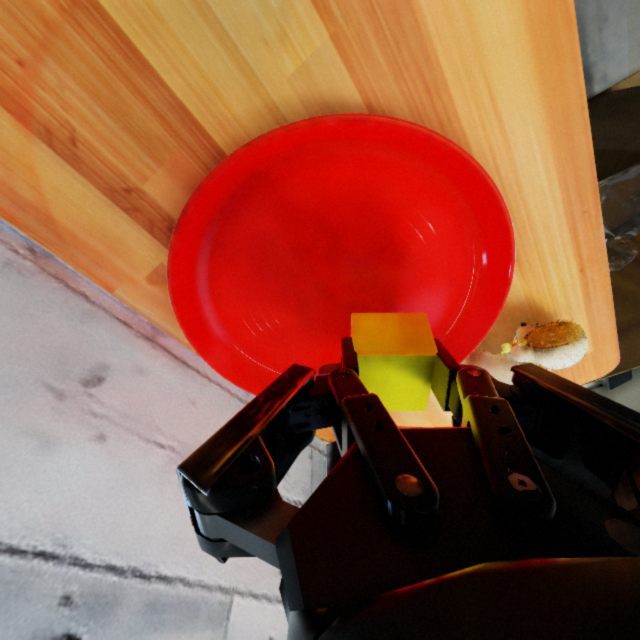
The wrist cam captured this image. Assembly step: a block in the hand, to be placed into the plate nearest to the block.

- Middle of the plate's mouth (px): [341, 313]
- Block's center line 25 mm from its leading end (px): [393, 370]
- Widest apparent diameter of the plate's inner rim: 341 px
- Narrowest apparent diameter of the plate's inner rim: 284 px
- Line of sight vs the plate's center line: 38°
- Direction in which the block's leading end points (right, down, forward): [0.02, -0.51, 0.86]
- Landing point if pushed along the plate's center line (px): [382, 334]
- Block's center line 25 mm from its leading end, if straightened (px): [395, 375]
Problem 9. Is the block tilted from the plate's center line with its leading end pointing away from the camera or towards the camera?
Away
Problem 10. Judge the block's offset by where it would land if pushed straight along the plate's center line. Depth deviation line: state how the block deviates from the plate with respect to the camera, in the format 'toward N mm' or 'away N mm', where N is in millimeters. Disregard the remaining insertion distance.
away 22.0 mm
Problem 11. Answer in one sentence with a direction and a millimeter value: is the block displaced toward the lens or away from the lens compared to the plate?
It is displaced 22.0 mm away from the lens.
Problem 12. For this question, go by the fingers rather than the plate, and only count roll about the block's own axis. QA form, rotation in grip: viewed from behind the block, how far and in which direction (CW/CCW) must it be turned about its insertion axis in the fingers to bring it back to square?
2° CCW
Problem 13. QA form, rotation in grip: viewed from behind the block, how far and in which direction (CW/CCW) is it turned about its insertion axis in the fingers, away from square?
2° CW
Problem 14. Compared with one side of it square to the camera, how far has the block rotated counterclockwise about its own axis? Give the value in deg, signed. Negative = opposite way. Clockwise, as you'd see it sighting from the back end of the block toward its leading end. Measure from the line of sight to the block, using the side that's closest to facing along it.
-19
